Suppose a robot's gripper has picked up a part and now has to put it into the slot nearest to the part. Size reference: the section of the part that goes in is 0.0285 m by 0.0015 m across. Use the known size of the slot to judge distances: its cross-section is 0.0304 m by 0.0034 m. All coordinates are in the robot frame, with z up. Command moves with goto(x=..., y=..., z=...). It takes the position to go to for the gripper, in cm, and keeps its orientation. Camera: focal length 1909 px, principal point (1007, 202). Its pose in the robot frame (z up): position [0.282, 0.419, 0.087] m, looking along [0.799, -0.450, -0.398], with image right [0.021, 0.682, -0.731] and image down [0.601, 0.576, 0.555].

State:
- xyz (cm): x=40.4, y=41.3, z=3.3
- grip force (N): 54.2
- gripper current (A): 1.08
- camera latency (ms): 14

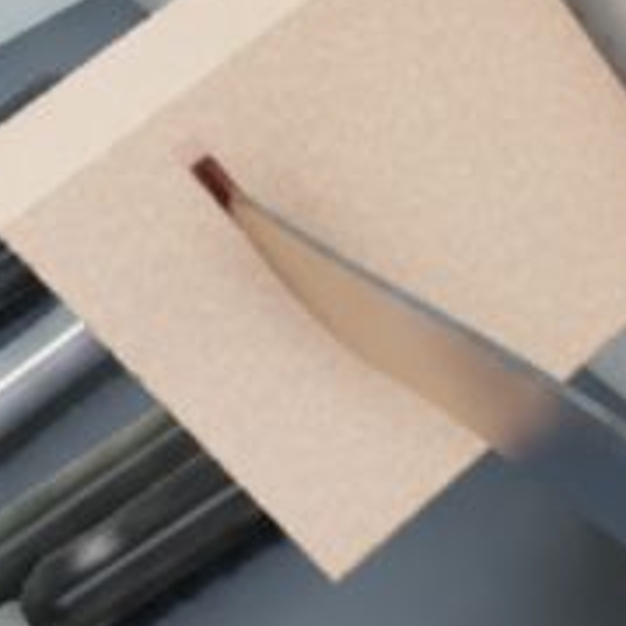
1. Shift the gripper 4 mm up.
goto(x=40.4, y=41.3, z=3.7)

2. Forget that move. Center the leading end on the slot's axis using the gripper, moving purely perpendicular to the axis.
goto(x=40.3, y=41.3, z=3.2)
